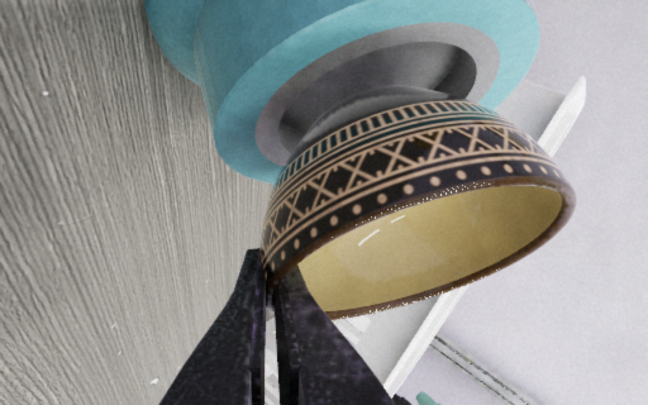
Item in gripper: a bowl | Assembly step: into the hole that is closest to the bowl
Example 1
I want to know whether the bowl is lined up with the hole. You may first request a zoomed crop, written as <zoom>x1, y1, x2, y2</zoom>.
<zoom>160, 0, 540, 380</zoom>
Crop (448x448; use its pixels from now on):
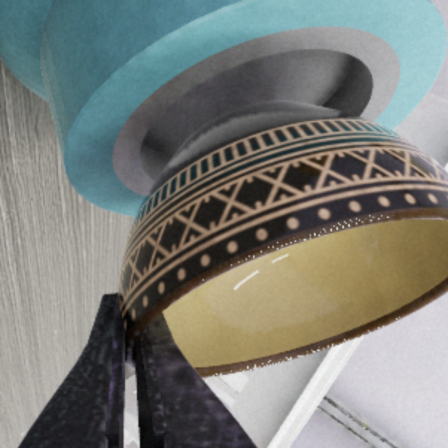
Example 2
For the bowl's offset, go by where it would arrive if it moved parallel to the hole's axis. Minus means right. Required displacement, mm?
-5.5 mm
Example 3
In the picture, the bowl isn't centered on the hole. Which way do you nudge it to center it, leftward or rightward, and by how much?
Rightward, 5.5 mm
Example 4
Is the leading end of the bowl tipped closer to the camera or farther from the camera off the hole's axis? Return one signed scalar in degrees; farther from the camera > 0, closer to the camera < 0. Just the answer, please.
6
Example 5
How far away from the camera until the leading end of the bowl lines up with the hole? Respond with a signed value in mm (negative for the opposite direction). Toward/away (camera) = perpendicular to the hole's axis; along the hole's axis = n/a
-0.9
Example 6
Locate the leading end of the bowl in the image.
(247, 151)
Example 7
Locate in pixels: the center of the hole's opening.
(256, 130)
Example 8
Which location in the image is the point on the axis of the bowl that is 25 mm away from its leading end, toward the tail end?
(269, 213)
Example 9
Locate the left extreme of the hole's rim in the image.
(145, 173)
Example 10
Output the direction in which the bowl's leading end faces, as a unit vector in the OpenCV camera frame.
[-0.26, -0.86, 0.44]
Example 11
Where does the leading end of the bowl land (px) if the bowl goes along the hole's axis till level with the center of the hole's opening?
(242, 137)
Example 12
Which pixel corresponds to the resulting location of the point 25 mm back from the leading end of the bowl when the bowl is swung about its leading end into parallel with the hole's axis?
(270, 216)
